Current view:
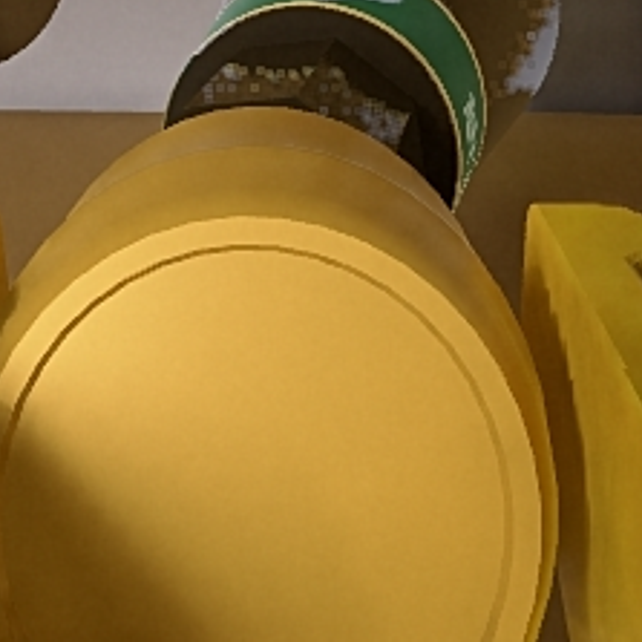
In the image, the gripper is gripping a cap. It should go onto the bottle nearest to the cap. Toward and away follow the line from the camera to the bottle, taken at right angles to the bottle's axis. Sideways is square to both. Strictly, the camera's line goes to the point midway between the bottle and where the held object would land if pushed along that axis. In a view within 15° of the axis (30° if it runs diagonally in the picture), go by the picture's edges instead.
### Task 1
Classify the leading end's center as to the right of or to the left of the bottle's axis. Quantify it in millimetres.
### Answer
3.7 mm right

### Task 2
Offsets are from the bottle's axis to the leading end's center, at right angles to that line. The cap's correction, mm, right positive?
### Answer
-3.7 mm

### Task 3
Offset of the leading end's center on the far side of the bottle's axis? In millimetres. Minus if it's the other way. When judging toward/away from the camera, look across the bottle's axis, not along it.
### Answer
-3.7

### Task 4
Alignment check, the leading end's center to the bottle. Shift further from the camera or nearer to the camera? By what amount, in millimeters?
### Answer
3.7 mm further

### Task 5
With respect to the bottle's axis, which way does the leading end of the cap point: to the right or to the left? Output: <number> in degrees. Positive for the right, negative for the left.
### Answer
-5.3

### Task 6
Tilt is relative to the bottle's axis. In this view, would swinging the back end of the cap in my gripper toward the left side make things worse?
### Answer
No

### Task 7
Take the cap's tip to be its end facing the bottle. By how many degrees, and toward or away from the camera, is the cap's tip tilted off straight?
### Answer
10.4 degrees, away from the camera.

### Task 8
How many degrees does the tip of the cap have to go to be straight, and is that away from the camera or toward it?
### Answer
10.4°, toward the camera
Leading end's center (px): (261, 337)
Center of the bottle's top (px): (258, 244)
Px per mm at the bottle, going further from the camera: 10.6
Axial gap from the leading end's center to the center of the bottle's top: 25.3 mm
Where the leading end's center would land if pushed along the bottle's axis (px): (311, 231)
